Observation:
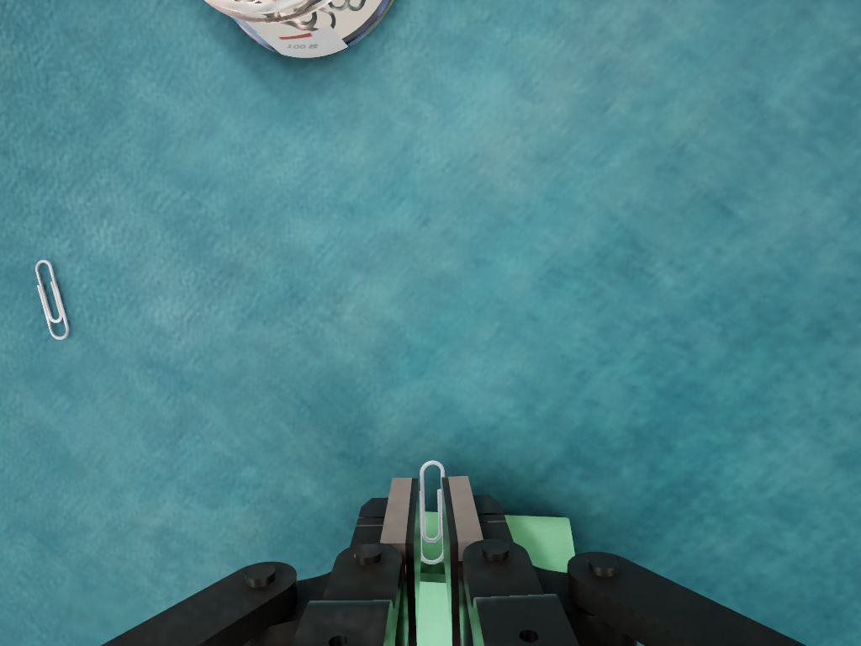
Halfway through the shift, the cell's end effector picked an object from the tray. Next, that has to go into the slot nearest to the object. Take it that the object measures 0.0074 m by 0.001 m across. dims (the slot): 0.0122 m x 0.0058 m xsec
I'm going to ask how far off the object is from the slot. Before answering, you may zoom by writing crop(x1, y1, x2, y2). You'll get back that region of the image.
crop(360, 440, 520, 600)
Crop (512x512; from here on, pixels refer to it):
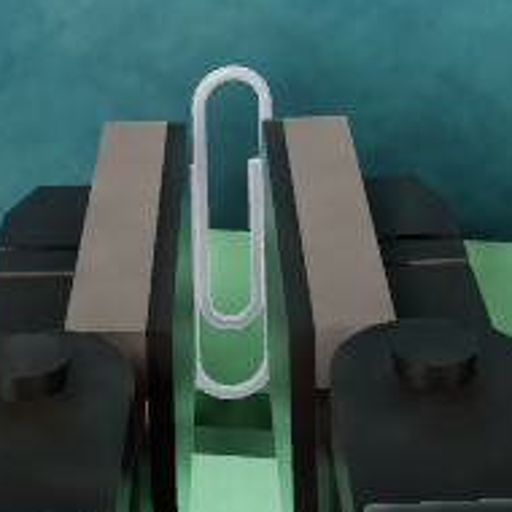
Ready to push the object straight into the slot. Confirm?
No. Roll the object 18° clockwise, as seen from its tail end. Then guide it straight in.
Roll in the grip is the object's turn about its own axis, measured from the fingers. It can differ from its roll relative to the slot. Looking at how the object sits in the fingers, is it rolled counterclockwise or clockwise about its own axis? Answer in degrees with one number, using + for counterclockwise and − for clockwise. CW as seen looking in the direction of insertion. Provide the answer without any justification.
8
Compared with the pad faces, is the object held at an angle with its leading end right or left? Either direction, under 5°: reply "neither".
neither
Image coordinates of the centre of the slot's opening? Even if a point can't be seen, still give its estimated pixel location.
(236, 409)
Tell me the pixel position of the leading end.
(233, 397)
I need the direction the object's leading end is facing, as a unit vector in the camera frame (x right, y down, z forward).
[0.03, 0.99, 0.11]
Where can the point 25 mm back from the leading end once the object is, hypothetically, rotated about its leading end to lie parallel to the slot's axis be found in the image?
(225, 101)
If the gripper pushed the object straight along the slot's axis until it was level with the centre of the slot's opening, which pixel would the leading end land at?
(234, 408)
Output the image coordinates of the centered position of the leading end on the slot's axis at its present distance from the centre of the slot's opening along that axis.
(236, 398)
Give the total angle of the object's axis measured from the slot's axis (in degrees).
1°
